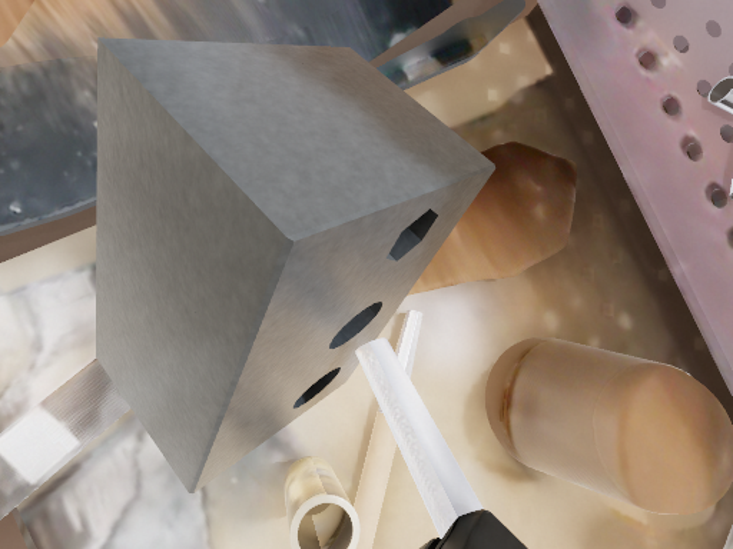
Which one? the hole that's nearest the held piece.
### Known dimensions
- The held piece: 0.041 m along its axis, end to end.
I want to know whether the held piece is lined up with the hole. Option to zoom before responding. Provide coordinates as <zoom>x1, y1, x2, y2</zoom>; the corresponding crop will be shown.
<zoom>290, 190, 610, 510</zoom>
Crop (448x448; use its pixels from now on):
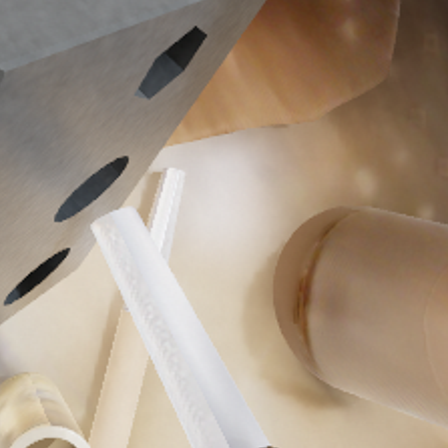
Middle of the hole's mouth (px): (92, 189)
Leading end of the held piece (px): (112, 216)
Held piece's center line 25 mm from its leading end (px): (215, 415)
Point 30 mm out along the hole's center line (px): (276, 384)
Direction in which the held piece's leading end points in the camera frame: [-0.43, -0.79, 0.44]
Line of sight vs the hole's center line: 76.5°
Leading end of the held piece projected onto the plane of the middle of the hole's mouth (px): (92, 194)
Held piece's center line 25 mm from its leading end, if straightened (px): (262, 377)
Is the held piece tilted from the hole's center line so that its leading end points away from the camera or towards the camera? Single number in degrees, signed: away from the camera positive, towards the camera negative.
8.2
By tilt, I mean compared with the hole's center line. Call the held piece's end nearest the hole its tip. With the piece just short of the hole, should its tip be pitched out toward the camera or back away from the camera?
Out toward the camera
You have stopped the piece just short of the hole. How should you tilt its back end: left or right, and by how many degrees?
Right, 15.0°
